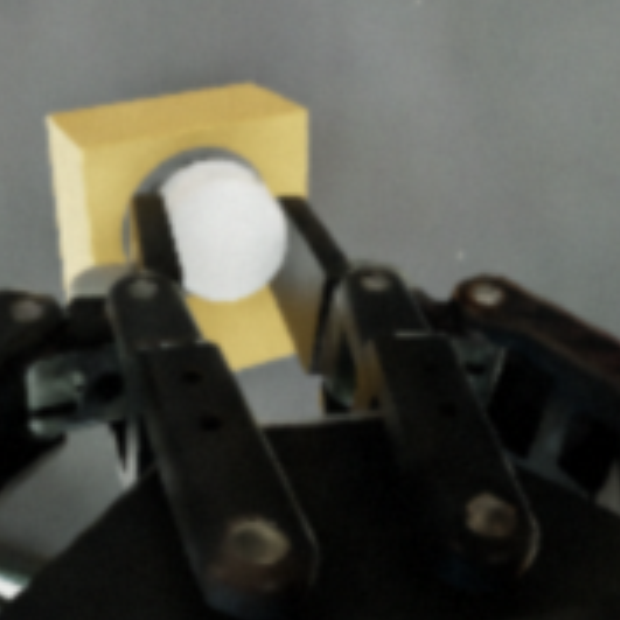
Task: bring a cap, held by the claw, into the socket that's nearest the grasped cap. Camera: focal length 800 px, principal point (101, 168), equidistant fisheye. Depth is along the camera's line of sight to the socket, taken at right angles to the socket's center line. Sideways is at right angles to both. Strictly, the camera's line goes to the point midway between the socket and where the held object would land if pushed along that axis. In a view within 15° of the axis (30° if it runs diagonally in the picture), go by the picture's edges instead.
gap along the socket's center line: 14.4 mm
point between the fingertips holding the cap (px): (214, 234)
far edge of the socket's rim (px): (239, 259)
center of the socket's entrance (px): (198, 224)
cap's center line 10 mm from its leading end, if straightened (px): (233, 238)
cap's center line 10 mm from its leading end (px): (221, 233)
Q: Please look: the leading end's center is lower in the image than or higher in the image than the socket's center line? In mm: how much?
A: higher, 2.6 mm
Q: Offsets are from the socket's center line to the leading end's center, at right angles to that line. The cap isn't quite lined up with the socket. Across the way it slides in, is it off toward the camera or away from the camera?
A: toward
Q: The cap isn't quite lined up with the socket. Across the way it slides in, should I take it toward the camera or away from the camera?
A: away
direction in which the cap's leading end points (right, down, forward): [-0.05, -0.20, 0.98]
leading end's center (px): (212, 221)
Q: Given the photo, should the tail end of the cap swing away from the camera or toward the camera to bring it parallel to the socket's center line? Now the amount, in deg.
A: away, 16 degrees
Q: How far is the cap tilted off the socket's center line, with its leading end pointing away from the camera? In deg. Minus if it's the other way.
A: 16
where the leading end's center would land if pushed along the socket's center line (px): (186, 198)
